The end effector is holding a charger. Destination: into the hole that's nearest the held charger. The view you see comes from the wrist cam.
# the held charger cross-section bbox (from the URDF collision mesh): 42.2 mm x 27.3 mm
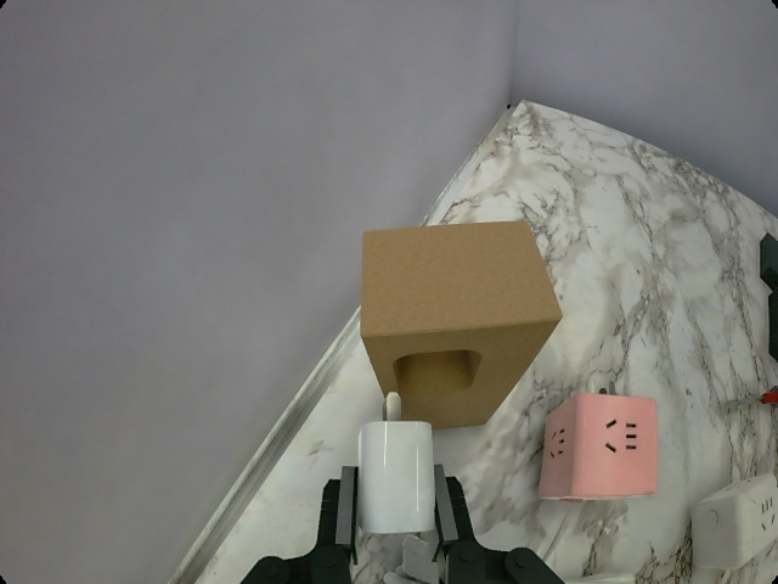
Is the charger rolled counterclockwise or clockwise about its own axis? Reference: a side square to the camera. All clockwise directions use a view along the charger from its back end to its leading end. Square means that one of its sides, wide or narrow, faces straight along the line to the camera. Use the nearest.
clockwise
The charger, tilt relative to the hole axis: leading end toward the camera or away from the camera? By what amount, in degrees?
0°
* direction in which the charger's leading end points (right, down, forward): [-0.02, -0.82, 0.58]
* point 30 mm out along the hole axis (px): (442, 454)
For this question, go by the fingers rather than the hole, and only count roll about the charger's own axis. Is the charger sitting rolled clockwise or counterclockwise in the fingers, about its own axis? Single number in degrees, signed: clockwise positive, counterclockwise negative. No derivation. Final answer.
+5
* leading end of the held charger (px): (391, 396)
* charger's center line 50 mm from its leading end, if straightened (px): (394, 510)
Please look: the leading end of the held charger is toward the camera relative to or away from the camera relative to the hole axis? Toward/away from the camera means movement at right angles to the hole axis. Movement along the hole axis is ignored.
away
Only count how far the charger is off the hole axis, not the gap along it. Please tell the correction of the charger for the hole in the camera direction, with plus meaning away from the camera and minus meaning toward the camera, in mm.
-22.0 mm
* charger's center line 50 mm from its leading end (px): (393, 510)
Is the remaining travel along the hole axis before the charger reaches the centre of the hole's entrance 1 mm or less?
yes
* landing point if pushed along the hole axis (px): (391, 396)
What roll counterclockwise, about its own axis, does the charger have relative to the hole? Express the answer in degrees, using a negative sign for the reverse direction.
-13
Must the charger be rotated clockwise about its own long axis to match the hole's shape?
no
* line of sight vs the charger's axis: 73°
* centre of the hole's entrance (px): (436, 376)
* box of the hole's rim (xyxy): [392, 349, 482, 395]
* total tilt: 0°
